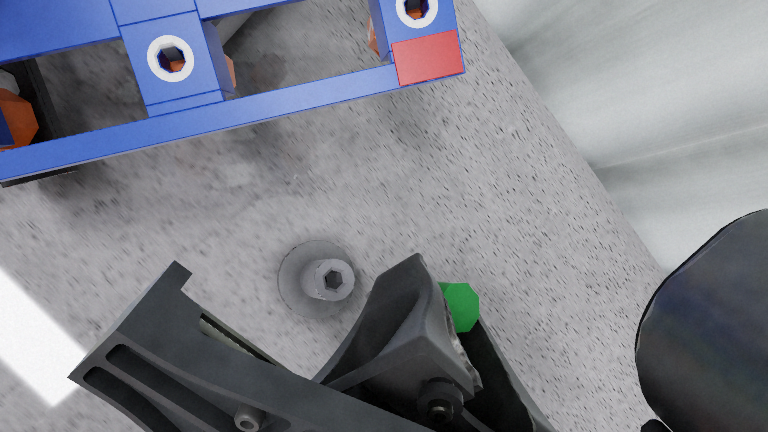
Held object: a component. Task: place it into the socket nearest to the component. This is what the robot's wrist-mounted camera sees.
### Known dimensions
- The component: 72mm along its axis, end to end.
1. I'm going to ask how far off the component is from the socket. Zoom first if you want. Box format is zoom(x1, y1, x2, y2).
zoom(310, 240, 410, 340)
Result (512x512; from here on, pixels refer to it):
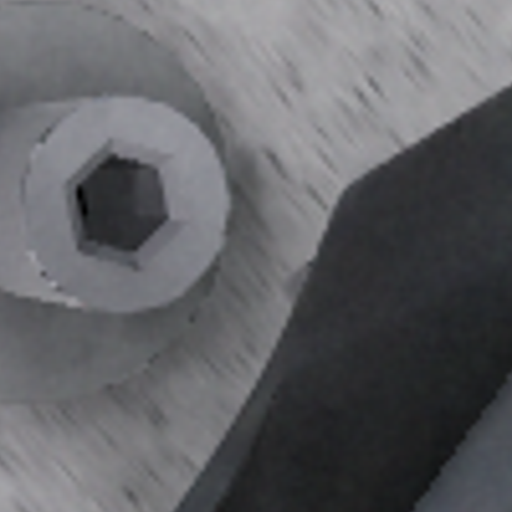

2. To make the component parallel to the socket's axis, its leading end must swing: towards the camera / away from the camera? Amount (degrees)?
Unclear from this view: probably between 15 degrees towards and 46 degrees away. I'd look again from closer, or from another side.

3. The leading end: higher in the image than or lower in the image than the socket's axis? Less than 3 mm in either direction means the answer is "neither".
Lower

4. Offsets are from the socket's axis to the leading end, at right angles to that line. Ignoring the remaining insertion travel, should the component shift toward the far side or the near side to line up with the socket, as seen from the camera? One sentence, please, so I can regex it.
It should shift toward the near side.

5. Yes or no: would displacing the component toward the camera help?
Yes

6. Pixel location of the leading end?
(297,288)

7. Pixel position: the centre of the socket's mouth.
(126,204)

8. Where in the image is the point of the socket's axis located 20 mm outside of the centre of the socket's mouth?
(187,207)

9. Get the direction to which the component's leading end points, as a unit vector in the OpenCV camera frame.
[-0.45, 0.11, 0.89]

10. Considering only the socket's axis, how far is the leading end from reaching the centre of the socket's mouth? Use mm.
25.8 mm

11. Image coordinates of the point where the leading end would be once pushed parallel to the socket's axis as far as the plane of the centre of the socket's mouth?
(209,276)
